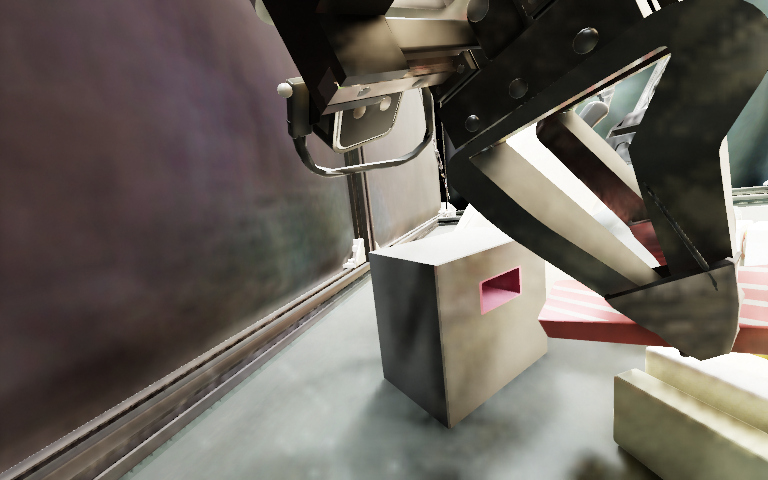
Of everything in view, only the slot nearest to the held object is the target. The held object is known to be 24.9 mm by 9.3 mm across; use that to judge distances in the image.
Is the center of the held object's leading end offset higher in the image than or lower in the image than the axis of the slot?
Lower
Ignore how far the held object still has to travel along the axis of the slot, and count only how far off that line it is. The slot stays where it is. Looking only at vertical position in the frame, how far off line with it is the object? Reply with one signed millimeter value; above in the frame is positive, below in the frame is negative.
-3.1 mm
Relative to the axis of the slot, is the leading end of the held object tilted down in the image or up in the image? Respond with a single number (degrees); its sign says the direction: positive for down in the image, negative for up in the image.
+14
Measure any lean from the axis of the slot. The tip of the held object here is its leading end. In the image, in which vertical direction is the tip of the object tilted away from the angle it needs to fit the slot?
Down
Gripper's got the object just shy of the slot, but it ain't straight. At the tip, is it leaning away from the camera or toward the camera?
Away
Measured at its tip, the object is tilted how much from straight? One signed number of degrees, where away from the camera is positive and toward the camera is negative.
+4°
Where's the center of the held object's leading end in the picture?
(551, 307)
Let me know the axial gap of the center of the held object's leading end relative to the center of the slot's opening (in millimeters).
20.9 mm
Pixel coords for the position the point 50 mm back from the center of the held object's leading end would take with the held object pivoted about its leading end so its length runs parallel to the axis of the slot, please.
(745, 355)
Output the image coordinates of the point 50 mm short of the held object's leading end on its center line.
(740, 307)
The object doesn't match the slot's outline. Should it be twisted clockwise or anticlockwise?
clockwise
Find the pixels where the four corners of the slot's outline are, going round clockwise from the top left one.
(481, 283), (519, 267), (520, 293), (483, 312)
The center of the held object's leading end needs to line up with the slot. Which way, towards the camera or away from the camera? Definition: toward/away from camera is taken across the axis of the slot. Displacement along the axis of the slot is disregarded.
Towards
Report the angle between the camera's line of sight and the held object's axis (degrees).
63°
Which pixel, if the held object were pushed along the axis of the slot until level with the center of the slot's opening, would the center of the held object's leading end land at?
(504, 296)
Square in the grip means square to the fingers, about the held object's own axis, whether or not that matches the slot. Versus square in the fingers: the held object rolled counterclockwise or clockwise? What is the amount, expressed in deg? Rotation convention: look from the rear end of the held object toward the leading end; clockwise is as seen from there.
Counterclockwise, 8°
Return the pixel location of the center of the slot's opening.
(502, 288)
